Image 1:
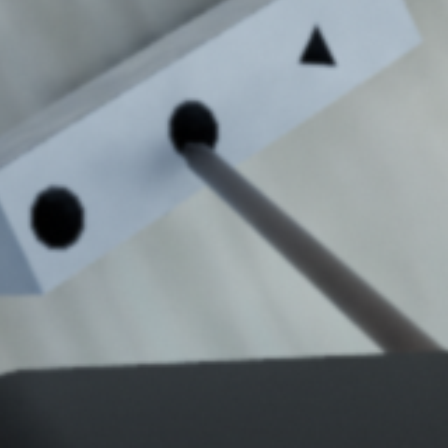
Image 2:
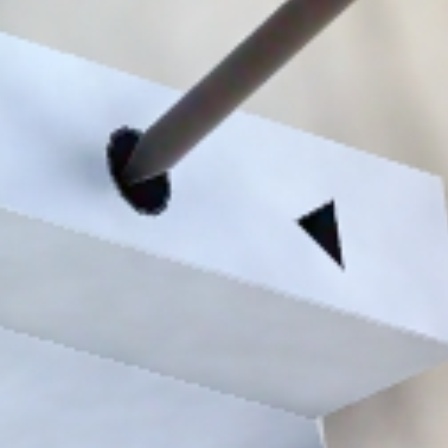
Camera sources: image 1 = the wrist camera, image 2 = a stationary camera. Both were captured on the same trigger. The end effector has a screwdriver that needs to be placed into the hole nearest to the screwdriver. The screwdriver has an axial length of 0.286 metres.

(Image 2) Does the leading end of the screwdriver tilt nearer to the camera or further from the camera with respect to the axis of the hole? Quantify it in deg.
25° further
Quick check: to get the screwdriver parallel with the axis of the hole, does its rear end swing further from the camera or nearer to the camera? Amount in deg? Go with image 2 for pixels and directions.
25° further
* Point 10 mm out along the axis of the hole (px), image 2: [206, 139]
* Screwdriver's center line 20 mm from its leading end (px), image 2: [195, 116]
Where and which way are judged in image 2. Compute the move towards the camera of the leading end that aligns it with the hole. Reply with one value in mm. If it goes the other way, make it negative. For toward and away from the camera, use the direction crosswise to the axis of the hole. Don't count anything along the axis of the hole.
-3.4
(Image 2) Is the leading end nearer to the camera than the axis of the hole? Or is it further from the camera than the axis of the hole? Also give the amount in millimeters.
3.4 mm nearer
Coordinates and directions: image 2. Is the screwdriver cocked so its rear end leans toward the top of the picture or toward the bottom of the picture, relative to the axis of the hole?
Up
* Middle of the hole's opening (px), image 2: [138, 171]
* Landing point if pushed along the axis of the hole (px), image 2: [123, 180]
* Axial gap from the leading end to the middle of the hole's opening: 0.4 mm
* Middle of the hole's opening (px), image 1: [193, 130]
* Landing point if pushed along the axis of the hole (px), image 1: [186, 147]
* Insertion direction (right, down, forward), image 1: [-0.46, 0.19, 0.87]
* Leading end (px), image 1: [187, 147]
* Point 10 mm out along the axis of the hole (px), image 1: [228, 125]
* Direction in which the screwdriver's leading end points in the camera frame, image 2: [-0.34, 0.32, 0.88]
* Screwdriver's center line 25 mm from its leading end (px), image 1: [223, 179]
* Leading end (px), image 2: [126, 179]
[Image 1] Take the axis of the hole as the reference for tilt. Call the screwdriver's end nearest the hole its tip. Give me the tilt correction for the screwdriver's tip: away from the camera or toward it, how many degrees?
Toward the camera, 23°
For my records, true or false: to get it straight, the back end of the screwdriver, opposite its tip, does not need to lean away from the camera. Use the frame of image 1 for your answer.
False
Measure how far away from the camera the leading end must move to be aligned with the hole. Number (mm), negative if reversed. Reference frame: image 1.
2.0
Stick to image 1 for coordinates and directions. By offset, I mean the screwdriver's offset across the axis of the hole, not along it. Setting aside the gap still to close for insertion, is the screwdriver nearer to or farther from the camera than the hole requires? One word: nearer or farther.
nearer
